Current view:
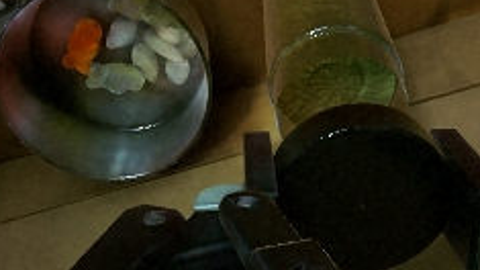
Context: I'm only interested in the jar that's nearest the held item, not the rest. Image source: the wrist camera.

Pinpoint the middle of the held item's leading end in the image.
(353, 178)
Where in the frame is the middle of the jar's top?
(335, 89)
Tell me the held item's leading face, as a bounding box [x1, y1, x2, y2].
[268, 102, 440, 246]
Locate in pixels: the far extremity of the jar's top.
(345, 133)
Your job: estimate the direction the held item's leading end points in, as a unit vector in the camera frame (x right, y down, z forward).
[0.02, -0.47, 0.88]
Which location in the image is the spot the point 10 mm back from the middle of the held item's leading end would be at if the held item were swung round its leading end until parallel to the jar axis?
(359, 206)
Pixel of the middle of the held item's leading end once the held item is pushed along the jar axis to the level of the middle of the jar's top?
(334, 88)
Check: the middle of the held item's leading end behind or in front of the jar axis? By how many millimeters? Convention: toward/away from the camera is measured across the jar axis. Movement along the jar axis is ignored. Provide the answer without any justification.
In front, 0.2 mm
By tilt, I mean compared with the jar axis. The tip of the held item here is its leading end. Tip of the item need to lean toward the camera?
Yes
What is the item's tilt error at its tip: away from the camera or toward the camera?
The tip is off by 9° away from the camera.
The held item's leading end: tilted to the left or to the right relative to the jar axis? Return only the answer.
Left
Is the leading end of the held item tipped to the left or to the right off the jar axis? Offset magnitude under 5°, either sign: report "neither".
neither
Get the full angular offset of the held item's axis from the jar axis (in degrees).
9°
